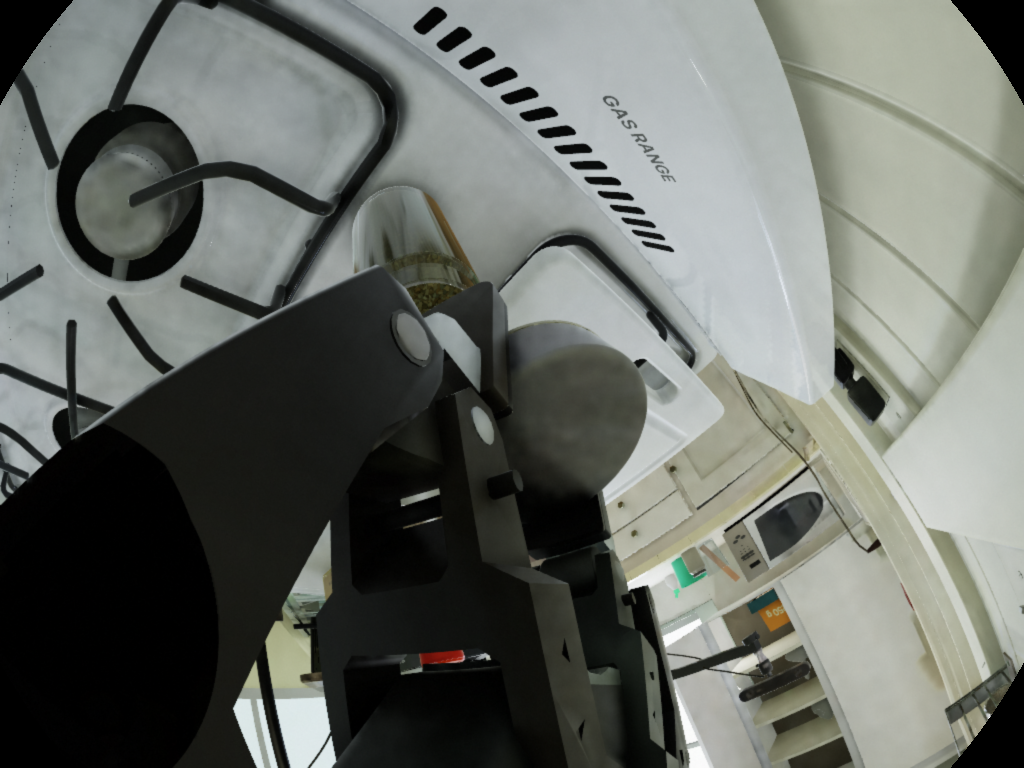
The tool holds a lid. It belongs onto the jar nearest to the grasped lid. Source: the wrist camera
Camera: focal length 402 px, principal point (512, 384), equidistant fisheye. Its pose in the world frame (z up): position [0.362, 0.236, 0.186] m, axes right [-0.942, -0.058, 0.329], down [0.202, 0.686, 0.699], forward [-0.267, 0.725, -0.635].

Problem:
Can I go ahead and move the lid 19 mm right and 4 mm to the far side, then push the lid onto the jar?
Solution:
Not yet. That move goes the wrong way. Tilt the lid's tail end 8° left and 15° to the far side, pivoting on its leading end. Move the lid 19 mm left and 4 mm to the far side. Then slide it straight on.
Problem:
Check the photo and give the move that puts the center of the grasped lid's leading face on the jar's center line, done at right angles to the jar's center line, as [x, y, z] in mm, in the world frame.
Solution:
[17.2, 9.1, 0.0]
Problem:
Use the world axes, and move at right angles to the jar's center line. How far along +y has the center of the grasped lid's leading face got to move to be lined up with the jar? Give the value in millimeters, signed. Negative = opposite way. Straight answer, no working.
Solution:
9
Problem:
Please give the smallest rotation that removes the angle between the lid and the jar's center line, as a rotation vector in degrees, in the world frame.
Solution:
[-16, 4, 0]
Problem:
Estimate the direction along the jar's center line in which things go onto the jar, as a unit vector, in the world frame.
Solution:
[0.00, 0.00, -1.00]
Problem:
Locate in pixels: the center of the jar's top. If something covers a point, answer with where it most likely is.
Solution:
(427, 334)
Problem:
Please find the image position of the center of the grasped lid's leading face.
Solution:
(535, 413)
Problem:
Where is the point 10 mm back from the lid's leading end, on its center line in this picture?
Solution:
(556, 438)
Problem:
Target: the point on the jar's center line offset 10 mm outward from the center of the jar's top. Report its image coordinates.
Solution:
(433, 354)
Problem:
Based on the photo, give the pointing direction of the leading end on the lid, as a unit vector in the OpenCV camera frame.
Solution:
[-0.40, -0.46, 0.79]
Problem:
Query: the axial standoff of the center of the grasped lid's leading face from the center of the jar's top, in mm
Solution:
46
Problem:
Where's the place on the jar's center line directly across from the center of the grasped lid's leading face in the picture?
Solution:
(464, 453)
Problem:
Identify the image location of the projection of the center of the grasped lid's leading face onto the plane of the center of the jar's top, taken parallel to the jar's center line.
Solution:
(480, 301)
